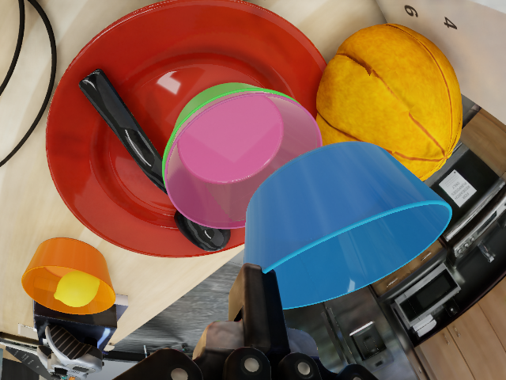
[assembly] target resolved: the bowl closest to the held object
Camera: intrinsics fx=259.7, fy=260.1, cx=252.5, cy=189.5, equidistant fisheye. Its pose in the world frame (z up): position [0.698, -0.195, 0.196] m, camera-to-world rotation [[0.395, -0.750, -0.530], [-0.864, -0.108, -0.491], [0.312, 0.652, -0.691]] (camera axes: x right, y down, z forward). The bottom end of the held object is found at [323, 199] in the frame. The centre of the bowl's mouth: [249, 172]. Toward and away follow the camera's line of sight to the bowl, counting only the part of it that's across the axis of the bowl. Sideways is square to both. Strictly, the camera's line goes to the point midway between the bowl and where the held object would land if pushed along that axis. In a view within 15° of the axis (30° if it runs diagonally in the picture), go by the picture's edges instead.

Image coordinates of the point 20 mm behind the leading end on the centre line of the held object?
[335, 226]
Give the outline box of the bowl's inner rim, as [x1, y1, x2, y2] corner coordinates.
[167, 96, 320, 226]
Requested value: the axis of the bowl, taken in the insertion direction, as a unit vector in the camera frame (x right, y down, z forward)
[-0.31, -0.65, 0.69]
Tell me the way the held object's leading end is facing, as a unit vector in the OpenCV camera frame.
[-0.21, -0.77, 0.61]
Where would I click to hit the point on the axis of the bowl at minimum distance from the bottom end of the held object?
[274, 221]
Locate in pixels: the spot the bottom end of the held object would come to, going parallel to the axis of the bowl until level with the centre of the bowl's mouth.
[291, 155]
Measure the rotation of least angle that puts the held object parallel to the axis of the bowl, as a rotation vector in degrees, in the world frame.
[2, 10, 0]
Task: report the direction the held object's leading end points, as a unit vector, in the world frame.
[0.17, -0.04, -0.98]
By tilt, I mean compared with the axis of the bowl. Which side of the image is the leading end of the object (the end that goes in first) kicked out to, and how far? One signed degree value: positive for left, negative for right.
-9°
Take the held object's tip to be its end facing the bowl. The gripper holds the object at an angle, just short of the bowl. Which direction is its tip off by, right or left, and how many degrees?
Right, 9 degrees
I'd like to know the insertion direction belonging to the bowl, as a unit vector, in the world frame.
[0.00, 0.00, -1.00]
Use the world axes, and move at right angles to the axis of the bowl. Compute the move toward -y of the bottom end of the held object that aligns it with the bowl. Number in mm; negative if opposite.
-25.5
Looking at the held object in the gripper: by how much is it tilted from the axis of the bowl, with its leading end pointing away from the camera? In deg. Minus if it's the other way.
-4
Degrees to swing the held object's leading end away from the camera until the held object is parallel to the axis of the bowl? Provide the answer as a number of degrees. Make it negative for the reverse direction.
4
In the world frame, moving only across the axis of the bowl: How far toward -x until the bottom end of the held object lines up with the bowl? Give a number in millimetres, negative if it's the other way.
20.6
